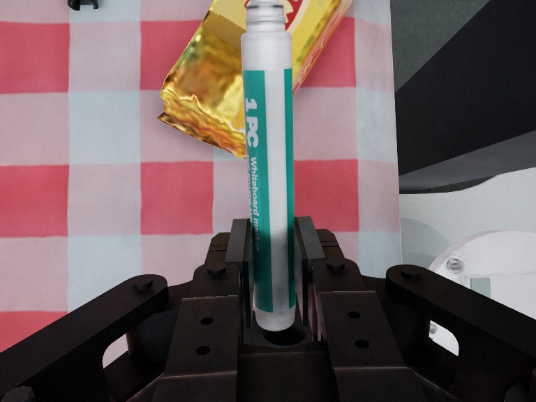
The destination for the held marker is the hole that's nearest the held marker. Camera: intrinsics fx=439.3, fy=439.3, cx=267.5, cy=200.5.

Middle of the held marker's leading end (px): [275, 321]
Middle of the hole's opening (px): [284, 331]
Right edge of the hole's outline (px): [306, 331]
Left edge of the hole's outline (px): [262, 331]
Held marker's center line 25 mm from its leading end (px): [273, 261]
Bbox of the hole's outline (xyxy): [262, 318, 306, 345]
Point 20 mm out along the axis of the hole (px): [284, 284]
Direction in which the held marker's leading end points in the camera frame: [0.03, 0.94, 0.33]
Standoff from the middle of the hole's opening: 0.0022 m
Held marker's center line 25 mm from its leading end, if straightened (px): [274, 262]
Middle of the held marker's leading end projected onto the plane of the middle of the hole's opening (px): [275, 326]
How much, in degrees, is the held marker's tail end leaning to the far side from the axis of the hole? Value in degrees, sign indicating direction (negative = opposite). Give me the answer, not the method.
2
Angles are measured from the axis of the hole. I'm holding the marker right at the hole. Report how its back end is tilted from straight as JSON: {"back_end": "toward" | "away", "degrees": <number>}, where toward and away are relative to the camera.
{"back_end": "away", "degrees": 2}
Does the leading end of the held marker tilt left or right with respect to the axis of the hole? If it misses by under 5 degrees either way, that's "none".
none
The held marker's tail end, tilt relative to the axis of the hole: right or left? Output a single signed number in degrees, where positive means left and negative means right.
1
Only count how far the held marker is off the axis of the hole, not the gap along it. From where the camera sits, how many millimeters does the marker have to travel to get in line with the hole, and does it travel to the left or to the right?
3.3 mm, to the right
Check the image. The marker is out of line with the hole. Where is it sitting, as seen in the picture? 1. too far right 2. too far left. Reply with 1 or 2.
2
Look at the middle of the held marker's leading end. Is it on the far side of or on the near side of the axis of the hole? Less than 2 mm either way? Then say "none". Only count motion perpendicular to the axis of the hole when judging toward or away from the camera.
Far side
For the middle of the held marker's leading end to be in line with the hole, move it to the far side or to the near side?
Near side
